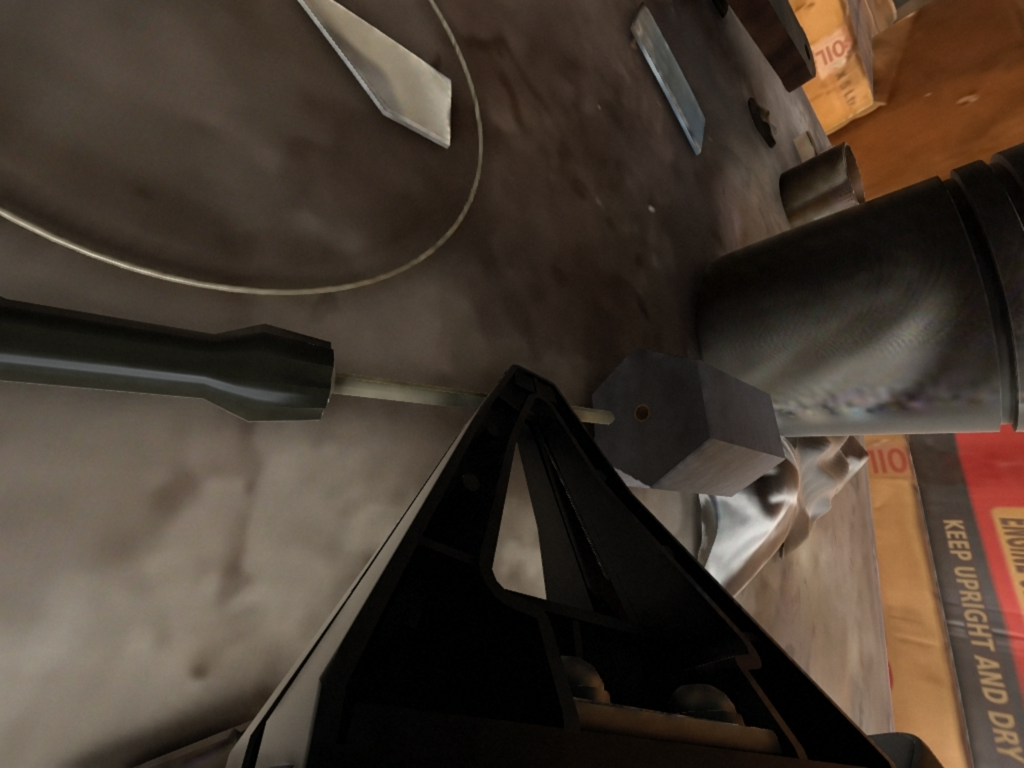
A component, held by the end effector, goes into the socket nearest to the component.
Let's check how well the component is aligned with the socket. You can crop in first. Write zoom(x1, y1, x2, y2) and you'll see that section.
zoom(570, 380, 670, 480)
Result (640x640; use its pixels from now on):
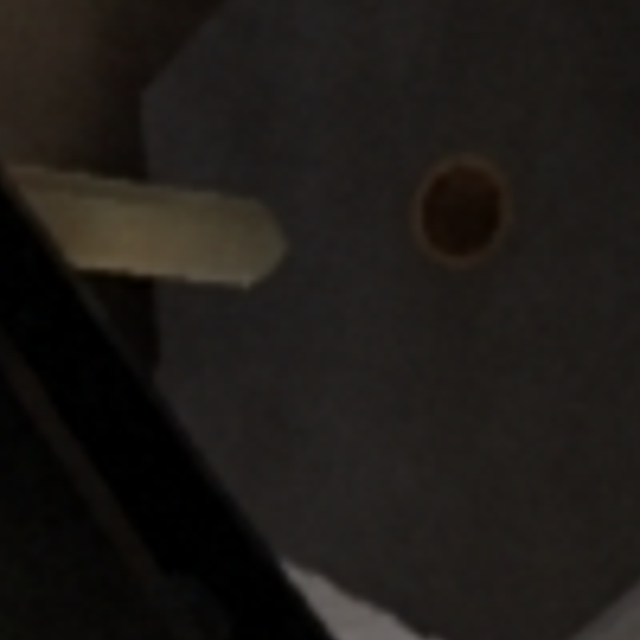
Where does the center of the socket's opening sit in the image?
(461, 210)
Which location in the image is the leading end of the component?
(286, 247)
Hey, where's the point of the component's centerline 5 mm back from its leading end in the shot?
(216, 237)
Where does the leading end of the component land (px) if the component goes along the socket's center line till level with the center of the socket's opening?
(449, 289)
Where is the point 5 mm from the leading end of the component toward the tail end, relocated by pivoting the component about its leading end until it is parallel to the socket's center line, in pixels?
(216, 228)
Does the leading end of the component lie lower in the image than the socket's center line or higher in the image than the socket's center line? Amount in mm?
3.9 mm lower
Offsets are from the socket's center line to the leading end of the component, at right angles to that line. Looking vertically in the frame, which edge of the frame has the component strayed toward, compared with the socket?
The bottom edge
